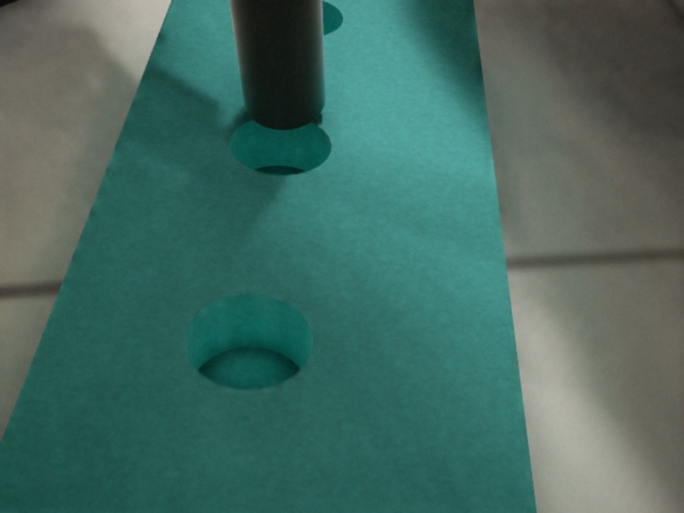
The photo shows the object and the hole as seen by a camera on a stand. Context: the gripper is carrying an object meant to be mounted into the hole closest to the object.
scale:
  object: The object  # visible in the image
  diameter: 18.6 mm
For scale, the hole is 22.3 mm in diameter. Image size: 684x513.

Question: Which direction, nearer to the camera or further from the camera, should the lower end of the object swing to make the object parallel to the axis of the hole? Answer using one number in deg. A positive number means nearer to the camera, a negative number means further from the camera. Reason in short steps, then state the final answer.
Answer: Lower end at (284, 99)
20 mm back along its center line: (278, 34)
If it were straight, that would be at (287, 20)
The difference has a component of 11.0 px nearer to the camera
At about 2.32 px/mm, that's 11.0 / 2.32 = 4.7 mm
Its upper end leans asin(4.7 / 20) = 14° that way, so its lower end points further from the camera
Answer: 14

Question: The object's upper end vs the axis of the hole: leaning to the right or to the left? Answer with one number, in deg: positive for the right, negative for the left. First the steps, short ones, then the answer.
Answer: Lower end at (284, 99)
20 mm back along its center line: (278, 34)
If it were straight, that would be at (287, 20)
The difference has a component of 7.7 px to the left
At about 4.7 px/mm, that's 7.7 / 4.7 = 1.6 mm
Its upper end leans asin(1.6 / 20) = 5° that way, so its lower end points to the right
Answer: -5

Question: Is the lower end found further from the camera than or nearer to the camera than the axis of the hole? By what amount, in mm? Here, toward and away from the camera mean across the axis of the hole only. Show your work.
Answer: Lower end at (284, 99), hole at (280, 144)
Gap along the axis ≈ 2.7 mm
Pushed straight in, it lands at (284, 109)
Its miss has a component of 34.4 px further from the camera
Scale that way ≈ 2.54 px/mm
Offset = 34.4 / 2.54 = 13.5 mm
Answer: 13.5 mm further

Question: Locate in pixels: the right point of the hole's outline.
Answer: (331, 145)

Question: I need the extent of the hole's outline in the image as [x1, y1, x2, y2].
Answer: [229, 115, 331, 175]

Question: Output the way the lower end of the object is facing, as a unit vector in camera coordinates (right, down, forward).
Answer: [0.01, 0.55, 0.83]

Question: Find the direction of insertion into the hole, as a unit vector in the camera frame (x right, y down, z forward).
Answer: [-0.06, 0.74, 0.67]
